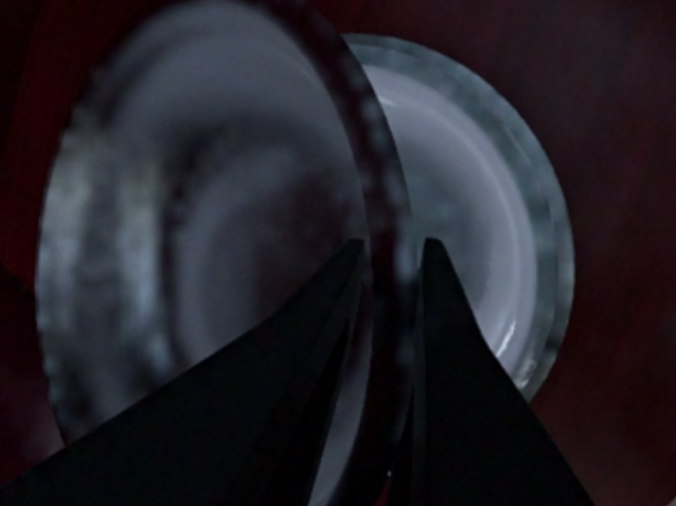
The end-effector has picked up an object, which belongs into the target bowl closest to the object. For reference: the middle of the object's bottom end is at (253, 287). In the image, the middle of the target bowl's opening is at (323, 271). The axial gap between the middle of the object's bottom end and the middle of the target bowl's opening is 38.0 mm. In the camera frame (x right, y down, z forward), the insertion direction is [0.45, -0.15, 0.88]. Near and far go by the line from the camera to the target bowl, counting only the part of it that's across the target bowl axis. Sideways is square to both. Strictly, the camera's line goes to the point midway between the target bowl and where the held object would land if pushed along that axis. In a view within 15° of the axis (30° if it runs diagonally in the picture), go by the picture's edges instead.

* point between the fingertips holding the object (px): (392, 261)
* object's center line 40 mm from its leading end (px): (150, 289)
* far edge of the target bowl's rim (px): (185, 327)
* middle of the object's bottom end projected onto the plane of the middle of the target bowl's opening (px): (305, 267)
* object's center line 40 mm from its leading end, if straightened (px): (174, 318)

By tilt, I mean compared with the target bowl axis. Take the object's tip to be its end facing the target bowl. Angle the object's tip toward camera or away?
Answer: away

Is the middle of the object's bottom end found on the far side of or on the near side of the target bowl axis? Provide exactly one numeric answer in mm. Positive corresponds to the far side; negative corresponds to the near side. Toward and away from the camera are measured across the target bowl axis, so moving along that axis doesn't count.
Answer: 6.7

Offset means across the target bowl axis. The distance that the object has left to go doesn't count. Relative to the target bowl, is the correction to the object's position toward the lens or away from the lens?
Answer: Toward the lens

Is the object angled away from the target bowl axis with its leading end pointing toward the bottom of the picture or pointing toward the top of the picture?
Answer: down

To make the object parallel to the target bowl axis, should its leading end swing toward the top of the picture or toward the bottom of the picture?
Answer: up
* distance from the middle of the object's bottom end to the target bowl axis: 8.0 mm
